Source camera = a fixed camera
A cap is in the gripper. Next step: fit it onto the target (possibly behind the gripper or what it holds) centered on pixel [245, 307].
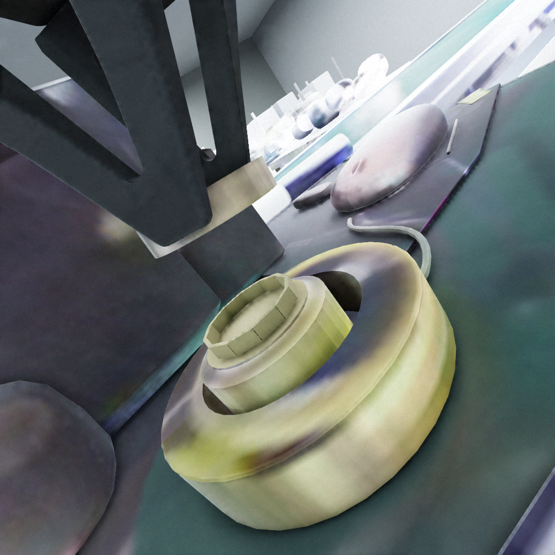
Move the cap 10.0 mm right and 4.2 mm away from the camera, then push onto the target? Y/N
No. That move goes the wrong way. Swing the cap's top 6° left, pivoting on its leading end. Shift the cap 10.0 mm left and 4.2 mm away from the camera. Then guide it straight on.

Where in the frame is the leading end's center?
[216, 219]

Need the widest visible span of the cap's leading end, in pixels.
143 px

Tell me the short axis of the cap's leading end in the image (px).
10 px

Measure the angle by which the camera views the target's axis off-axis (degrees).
71°

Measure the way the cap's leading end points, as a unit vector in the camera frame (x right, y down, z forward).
[0.49, 0.81, 0.30]

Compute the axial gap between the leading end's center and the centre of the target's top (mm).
27.6 mm

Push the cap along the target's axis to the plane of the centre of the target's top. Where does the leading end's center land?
[272, 291]

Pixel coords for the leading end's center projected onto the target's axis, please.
[188, 240]
